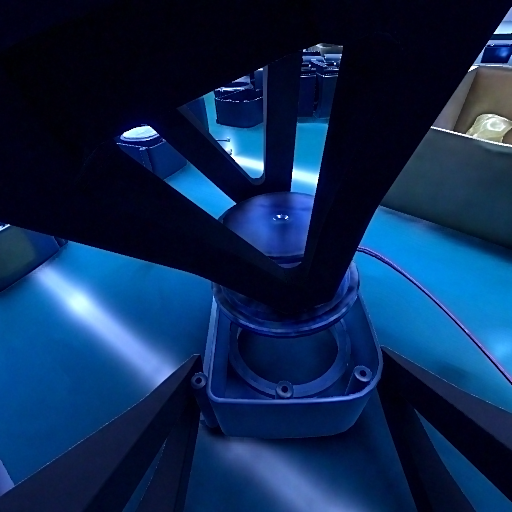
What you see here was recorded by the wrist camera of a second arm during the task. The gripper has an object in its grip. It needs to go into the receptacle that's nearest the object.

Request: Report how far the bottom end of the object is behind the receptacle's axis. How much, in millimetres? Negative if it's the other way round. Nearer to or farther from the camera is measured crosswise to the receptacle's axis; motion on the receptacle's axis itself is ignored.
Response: -1.2
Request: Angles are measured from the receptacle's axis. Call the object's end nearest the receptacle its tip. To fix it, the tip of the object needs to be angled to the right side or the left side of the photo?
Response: It needs to be angled to the left side.
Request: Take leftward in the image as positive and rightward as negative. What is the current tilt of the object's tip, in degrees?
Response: -3°
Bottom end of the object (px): (283, 278)
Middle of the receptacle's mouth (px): (289, 301)
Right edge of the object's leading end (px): (356, 279)
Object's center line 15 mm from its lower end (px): (282, 246)
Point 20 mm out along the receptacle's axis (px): (291, 265)
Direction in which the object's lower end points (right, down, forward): [0.09, 0.77, 0.63]
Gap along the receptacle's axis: 14.4 mm
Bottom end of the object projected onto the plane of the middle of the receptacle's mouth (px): (283, 303)
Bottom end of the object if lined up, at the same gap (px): (290, 276)
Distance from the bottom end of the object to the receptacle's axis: 3.0 mm
